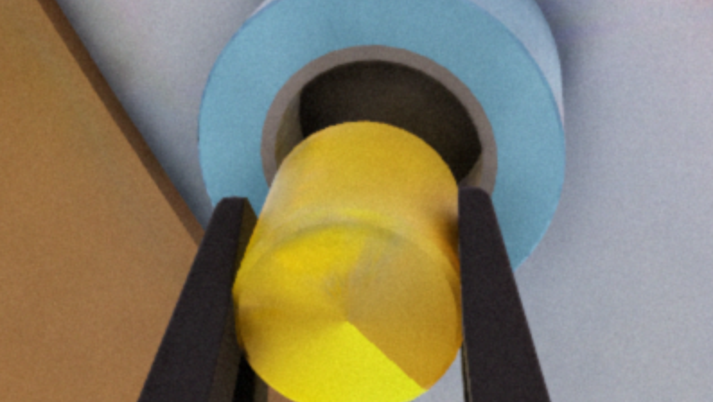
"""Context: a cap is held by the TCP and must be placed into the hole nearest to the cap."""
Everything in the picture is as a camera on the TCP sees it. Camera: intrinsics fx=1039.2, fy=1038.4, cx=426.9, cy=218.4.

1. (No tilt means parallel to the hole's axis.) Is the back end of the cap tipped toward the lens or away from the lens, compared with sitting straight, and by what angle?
Toward the lens, 4°
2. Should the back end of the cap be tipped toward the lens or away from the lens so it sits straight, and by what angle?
Away from the lens, 4°
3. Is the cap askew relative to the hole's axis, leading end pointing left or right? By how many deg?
4° left
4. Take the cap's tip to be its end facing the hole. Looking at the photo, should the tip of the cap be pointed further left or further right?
It should be pointed further right.
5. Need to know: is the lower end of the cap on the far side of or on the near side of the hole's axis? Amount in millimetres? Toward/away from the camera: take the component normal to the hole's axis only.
7 mm to the far side
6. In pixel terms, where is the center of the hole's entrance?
(378, 160)
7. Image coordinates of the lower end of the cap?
(365, 212)
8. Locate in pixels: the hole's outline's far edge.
(348, 246)
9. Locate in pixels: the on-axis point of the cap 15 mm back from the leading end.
(357, 262)
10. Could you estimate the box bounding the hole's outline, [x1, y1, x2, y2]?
[274, 59, 482, 252]
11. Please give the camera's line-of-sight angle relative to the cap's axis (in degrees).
24
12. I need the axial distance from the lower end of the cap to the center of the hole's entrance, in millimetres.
3
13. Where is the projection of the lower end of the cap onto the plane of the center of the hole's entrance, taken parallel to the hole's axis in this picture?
(368, 204)
